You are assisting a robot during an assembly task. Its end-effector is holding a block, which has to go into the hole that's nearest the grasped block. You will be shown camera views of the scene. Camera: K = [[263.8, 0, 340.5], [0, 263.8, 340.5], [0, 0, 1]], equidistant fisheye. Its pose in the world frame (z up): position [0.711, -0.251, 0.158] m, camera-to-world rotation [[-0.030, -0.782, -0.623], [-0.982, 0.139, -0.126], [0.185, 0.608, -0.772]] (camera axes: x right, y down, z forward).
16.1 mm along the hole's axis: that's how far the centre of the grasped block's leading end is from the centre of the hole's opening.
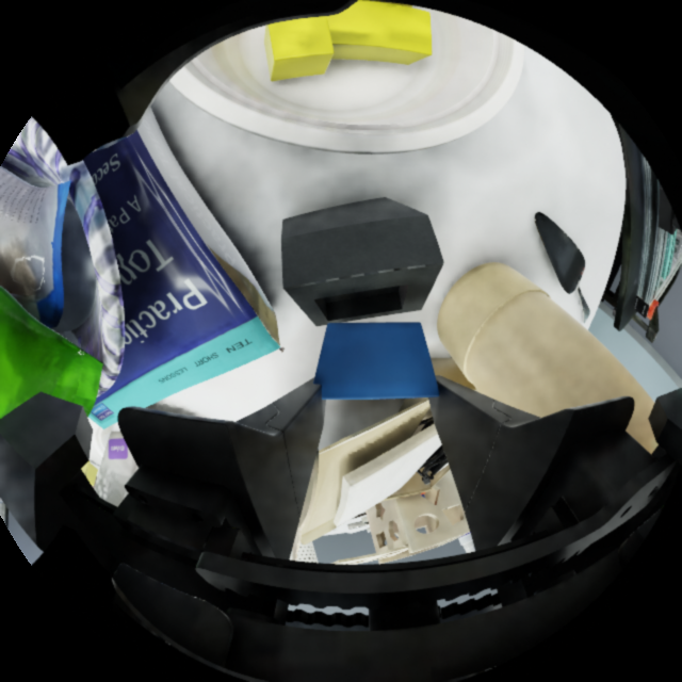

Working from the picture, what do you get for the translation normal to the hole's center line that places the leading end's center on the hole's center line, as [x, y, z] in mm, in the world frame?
[-8.9, -0.6, -7.1]
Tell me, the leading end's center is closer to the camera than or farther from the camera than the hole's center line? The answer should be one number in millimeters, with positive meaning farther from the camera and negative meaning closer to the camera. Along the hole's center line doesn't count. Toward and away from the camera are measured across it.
-11.2
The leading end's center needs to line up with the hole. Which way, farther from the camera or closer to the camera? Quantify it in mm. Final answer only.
11.2 mm farther
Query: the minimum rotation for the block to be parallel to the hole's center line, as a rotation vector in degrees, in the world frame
[5, 5, 4]
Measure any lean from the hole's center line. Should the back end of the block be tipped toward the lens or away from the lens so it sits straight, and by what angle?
Toward the lens, 4°
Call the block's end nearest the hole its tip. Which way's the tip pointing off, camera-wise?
Toward the camera.
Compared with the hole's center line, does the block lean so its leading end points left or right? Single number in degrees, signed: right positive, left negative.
8
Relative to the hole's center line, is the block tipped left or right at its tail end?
Left
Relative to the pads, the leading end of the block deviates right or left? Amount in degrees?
1° left
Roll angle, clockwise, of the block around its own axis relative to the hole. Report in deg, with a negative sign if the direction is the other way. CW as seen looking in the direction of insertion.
4
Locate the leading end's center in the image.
x=372, y=329
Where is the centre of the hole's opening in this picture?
x=363, y=304
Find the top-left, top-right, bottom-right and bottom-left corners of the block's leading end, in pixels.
x=326, y=322, x=422, y=321, x=405, y=335, x=333, y=336
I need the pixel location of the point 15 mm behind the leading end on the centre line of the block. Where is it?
x=372, y=364
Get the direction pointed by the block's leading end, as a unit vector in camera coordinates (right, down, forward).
[0.00, -0.99, 0.14]
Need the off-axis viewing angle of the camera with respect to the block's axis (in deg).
80
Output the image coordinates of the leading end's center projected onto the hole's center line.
x=368, y=336
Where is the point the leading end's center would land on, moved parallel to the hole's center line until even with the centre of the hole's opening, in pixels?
x=366, y=295
